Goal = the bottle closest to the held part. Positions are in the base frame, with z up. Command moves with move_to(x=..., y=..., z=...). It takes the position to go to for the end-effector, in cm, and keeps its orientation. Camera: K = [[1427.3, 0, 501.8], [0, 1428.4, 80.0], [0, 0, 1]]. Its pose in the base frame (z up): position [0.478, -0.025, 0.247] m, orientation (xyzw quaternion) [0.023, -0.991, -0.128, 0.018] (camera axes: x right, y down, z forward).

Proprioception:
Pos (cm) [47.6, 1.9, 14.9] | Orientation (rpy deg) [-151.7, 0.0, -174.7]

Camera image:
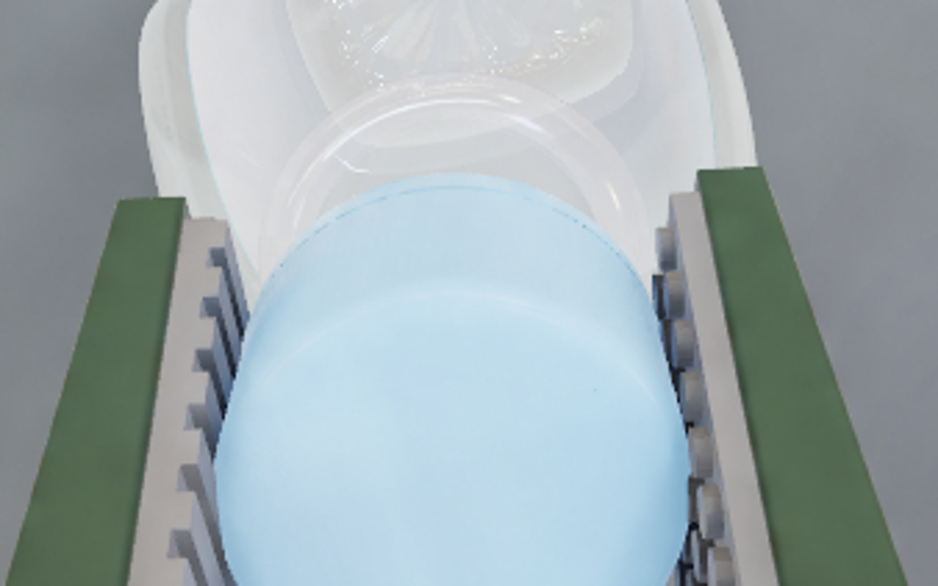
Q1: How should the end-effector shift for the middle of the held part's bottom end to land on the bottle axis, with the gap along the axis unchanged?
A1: move_to(x=47.6, y=1.7, z=14.9)
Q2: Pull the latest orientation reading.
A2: [-151.7, 0.0, -174.7]
